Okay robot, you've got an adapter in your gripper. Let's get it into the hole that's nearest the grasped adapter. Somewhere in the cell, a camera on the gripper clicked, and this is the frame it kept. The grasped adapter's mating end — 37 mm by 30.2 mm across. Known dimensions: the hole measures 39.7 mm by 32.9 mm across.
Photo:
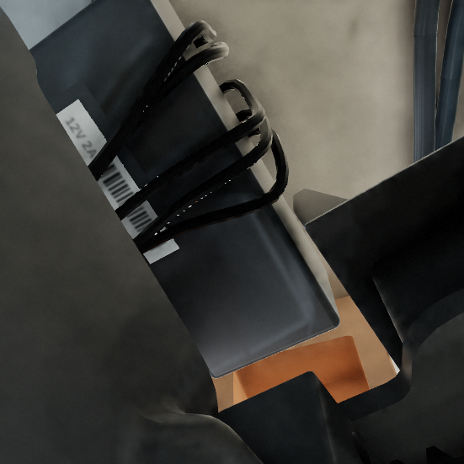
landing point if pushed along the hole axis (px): (297, 385)
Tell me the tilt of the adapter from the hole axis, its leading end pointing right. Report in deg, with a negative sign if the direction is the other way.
+10
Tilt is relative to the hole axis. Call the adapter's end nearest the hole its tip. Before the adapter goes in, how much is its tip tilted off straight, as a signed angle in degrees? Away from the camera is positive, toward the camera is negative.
-7°
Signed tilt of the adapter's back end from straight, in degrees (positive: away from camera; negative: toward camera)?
+7°
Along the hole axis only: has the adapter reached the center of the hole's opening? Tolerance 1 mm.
no
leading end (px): (273, 324)
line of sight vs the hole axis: 46°
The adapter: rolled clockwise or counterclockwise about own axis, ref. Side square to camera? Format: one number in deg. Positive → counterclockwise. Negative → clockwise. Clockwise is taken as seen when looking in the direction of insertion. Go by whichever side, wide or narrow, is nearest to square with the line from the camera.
-15
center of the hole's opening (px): (296, 386)
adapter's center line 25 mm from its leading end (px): (227, 253)
